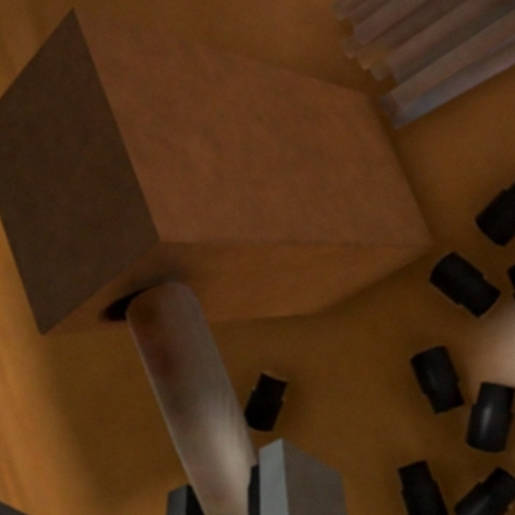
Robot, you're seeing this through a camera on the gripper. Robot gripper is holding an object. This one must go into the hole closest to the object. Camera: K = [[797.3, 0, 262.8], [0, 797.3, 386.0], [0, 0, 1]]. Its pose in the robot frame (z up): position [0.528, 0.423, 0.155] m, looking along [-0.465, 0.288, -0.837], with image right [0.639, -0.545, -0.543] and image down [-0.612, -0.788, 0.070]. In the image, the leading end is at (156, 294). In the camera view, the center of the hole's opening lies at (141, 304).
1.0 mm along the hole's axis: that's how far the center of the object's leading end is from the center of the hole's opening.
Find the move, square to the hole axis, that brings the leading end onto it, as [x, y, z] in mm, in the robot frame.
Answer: [-5.0, 1.4, -2.4]
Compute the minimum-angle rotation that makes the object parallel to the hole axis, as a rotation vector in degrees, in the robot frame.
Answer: [-1, 0, 0]
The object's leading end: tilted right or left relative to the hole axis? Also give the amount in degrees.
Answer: 1° left
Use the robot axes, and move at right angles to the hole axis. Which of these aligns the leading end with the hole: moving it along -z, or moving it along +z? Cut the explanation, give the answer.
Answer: -z
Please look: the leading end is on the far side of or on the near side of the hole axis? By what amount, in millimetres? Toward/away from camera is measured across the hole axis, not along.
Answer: 5 mm to the near side
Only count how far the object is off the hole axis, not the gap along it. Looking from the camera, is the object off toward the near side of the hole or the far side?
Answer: Near side
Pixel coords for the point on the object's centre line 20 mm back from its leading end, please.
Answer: (205, 420)
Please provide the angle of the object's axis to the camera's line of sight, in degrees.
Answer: 73
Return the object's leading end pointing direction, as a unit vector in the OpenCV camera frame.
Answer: [-0.37, -0.92, 0.14]
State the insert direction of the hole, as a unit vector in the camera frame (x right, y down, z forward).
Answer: [-0.36, -0.92, 0.15]
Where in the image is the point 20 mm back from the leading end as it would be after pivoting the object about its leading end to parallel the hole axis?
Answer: (203, 421)
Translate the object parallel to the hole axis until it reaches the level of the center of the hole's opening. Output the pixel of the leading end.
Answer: (154, 288)
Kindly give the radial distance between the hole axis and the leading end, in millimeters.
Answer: 6
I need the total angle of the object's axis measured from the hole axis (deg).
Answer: 1
